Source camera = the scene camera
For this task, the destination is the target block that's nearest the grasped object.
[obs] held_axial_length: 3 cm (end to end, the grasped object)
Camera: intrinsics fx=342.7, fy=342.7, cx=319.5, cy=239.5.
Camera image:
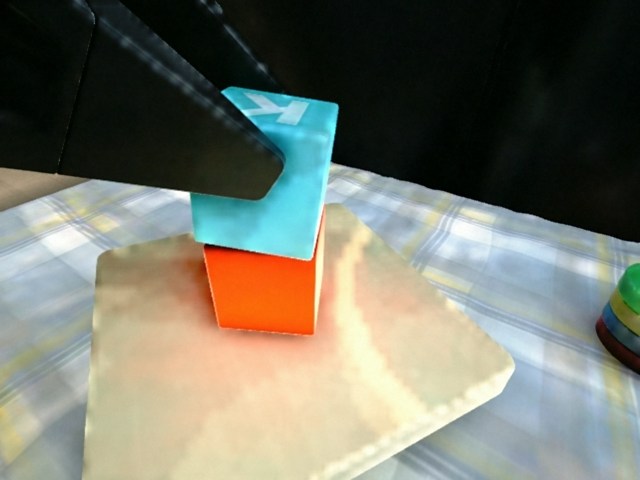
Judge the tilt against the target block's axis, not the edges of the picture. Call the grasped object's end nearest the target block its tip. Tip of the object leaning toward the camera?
No

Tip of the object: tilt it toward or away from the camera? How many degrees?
Toward, 1.6°

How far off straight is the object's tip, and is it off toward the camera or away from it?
1.6°, away from the camera

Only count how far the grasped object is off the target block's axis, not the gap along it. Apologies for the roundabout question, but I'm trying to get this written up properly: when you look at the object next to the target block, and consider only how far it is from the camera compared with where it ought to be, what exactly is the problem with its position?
It's too close to the camera

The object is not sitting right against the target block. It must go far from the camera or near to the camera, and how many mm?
Far from the camera, by 3 mm.

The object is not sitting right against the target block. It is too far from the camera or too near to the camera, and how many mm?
Too near to the camera, by 3 mm.

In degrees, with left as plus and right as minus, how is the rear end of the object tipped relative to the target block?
-5.6°

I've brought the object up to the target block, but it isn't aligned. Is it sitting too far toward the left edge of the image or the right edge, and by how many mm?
The left edge, 1 mm

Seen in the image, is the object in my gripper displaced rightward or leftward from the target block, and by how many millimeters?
Leftward, 1 mm

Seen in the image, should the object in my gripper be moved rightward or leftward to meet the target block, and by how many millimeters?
Rightward, 1 mm
